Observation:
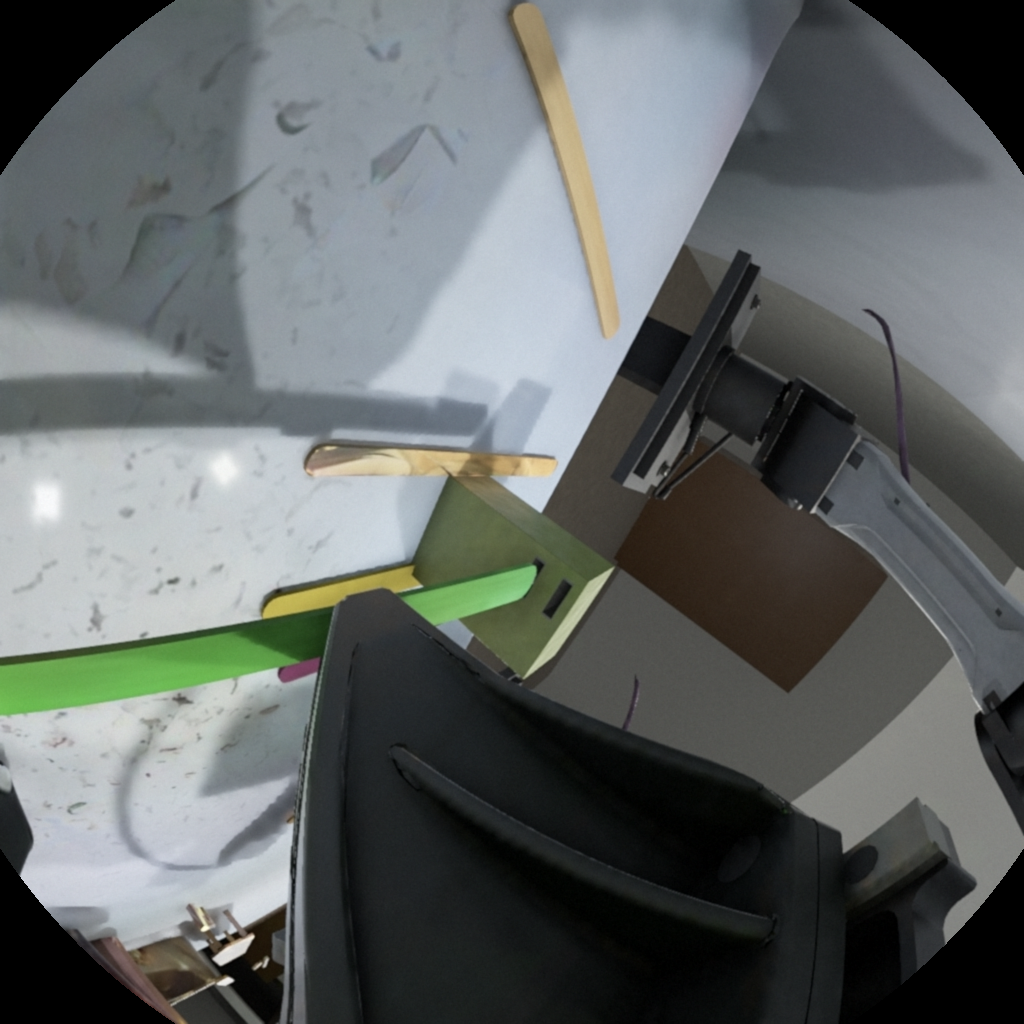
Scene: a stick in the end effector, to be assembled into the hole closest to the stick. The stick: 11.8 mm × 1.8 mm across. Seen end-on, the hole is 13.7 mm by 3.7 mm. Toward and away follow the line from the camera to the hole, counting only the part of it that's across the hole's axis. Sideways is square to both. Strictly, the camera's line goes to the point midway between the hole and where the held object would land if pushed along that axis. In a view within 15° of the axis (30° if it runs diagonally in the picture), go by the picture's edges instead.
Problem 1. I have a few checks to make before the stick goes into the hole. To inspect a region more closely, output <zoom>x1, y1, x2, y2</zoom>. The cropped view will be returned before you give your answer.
<zoom>430, 490, 600, 660</zoom>
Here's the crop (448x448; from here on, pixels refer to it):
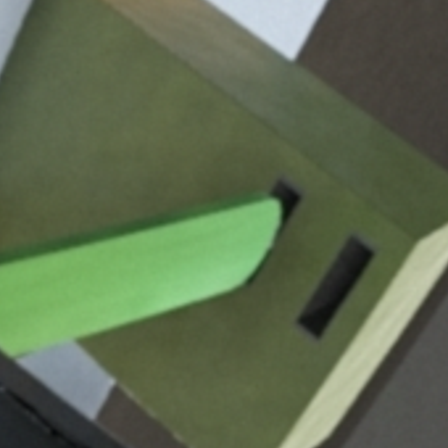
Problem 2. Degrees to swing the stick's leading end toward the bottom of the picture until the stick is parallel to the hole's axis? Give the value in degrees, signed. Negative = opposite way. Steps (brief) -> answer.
Leading end at [266, 234]
30 mm back along its center line: [93, 282]
If it were straight, that would be at [107, 299]
The difference has a component of 21.2 px toward the top of the picture
At about 10.69 px/mm, that's 21.2 / 10.69 = 2.0 mm
Its tail end leans asin(2.0 / 30) = 4° that way, so its leading end points toward the bottom of the picture
=> -4
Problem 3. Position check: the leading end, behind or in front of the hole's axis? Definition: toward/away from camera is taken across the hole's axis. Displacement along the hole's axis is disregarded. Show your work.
Leading end at [266, 234], hole at [264, 232]
Gap along the axis ≈ 4.5 mm
Pushed straight in, it lands at [284, 226]
Its miss has a component of 21.0 px toward the viewer
Scale that way ≈ 7.16 px/mm
Offset = 21.0 / 7.16 = 2.9 mm
=> In front
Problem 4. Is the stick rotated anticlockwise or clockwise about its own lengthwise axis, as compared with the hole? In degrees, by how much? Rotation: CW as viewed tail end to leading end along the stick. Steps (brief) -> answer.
Across its leading end, its midline runs from [252, 266] to [280, 201]
Matched to the hole, that would run from [248, 264] to [284, 204]
So it's rolled about 7° anticlockwise
=> 7° anticlockwise
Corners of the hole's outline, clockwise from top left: [278, 178], [302, 196], [250, 284], [228, 266]
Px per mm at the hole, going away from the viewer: 7.1
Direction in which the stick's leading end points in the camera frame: [0.57, -0.02, 0.82]
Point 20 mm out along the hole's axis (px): [170, 270]
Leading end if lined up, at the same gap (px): [245, 240]
